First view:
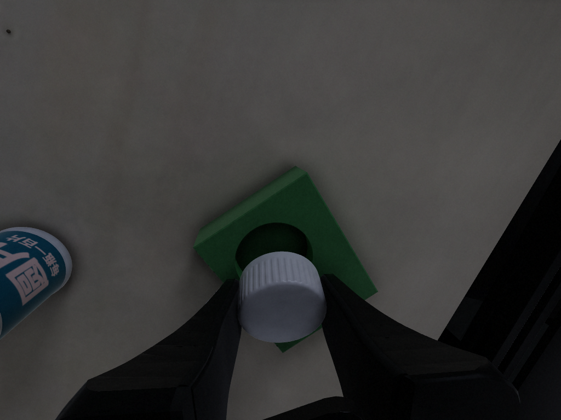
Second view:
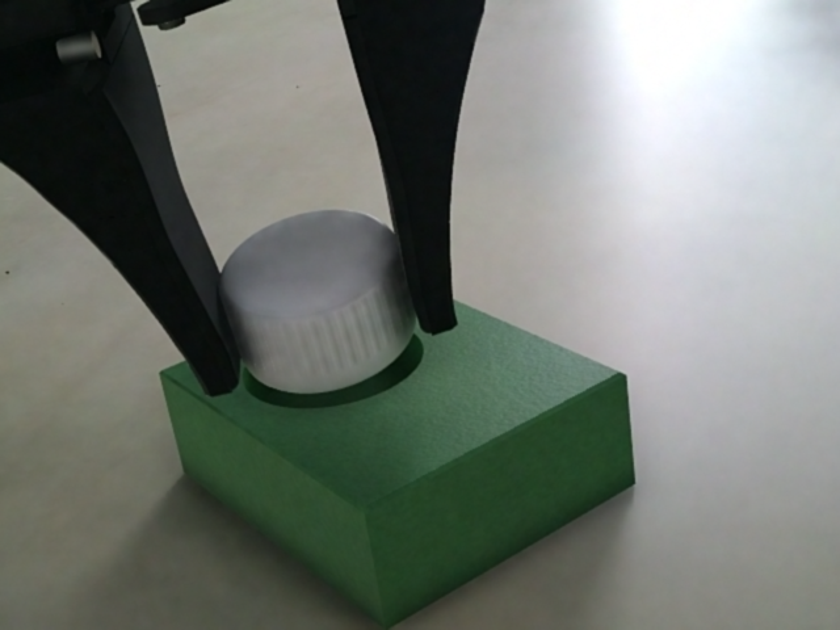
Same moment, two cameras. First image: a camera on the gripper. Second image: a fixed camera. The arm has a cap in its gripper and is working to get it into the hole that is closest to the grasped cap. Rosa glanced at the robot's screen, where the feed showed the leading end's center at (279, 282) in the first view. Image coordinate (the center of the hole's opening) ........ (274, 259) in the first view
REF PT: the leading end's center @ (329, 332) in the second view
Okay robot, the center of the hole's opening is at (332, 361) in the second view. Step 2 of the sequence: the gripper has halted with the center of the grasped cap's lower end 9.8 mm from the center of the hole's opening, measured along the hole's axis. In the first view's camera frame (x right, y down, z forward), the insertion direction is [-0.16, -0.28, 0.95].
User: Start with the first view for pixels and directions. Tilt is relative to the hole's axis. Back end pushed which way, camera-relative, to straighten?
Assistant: Toward the camera.
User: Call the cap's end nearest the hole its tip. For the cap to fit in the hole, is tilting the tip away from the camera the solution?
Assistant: Yes
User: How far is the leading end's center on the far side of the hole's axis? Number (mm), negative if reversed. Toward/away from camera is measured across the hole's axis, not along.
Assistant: +6.4
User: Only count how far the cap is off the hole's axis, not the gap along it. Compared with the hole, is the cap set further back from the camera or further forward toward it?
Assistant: Further back
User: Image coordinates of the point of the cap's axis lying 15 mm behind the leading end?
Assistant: (282, 309)
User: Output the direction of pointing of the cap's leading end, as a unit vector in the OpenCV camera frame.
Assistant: [-0.08, -0.48, 0.87]
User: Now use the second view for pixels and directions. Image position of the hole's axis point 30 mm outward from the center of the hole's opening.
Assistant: (307, 227)
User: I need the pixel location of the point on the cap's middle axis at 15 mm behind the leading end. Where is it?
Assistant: (311, 273)
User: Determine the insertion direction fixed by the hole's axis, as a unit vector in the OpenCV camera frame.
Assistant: [0.14, 0.89, 0.43]
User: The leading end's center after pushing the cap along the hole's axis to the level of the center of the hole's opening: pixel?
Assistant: (337, 375)
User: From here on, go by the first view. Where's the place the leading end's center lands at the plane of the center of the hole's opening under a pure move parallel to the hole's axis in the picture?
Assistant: (276, 271)
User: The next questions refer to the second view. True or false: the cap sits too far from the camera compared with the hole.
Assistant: False
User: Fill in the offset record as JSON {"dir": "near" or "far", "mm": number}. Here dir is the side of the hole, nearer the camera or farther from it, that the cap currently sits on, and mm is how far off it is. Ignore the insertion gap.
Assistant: {"dir": "near", "mm": 6.5}
